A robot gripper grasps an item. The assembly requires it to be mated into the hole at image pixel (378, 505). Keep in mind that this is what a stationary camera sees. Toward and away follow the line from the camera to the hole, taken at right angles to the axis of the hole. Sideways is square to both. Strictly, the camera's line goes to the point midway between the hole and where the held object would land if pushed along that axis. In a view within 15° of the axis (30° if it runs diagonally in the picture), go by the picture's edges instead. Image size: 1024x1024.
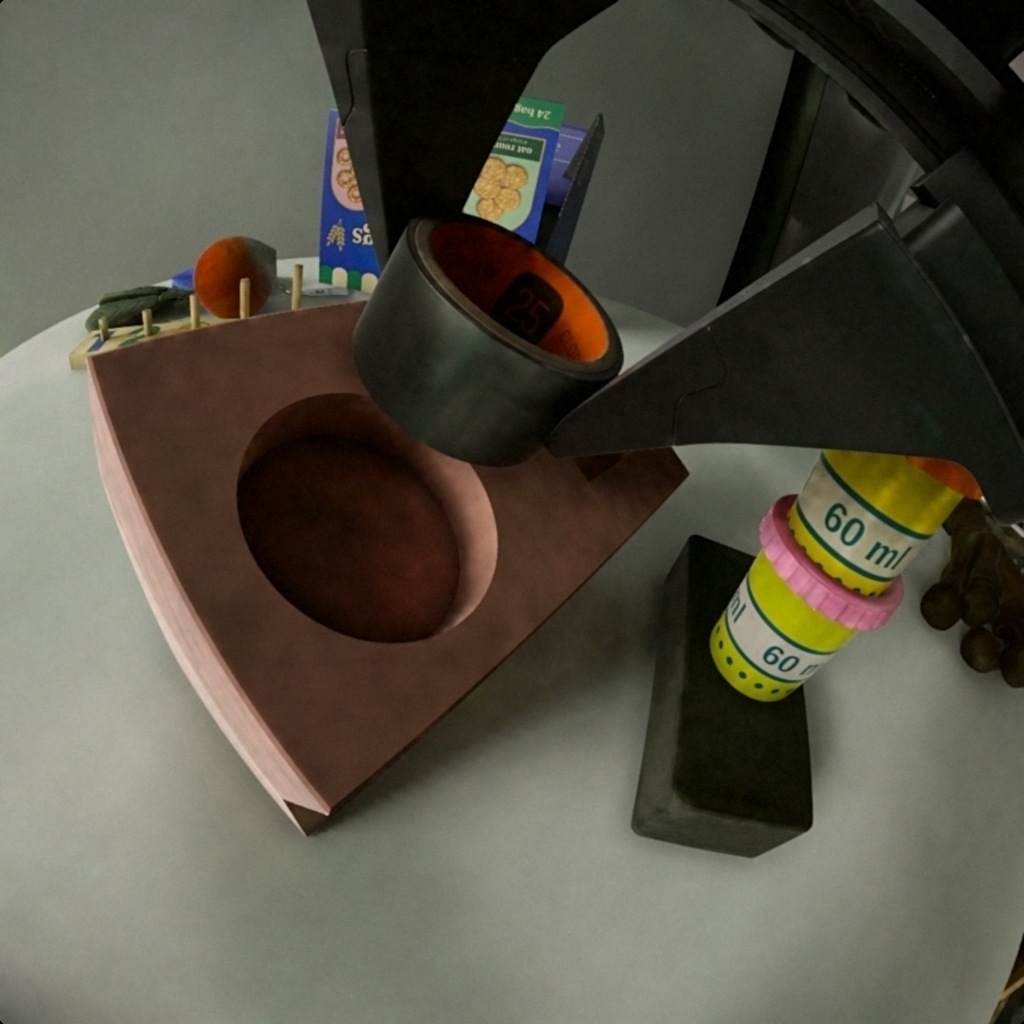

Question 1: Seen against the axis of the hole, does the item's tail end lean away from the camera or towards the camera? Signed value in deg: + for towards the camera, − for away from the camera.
-1
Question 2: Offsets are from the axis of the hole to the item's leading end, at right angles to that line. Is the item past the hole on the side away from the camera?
Yes
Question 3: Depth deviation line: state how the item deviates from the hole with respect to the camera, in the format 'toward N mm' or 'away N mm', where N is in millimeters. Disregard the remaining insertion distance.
away 29.6 mm
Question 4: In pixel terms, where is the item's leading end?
(457, 376)
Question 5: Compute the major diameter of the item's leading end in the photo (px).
223
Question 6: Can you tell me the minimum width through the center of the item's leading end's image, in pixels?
131
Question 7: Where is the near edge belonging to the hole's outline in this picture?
(299, 615)
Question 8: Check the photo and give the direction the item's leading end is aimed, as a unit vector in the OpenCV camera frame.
[-0.55, 0.48, 0.68]
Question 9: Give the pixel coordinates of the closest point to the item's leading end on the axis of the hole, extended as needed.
(404, 473)
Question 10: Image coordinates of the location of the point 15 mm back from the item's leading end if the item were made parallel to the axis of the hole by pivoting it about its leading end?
(498, 327)
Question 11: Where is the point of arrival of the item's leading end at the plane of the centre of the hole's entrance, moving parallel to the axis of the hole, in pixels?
(431, 408)
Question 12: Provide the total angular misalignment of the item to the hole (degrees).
3
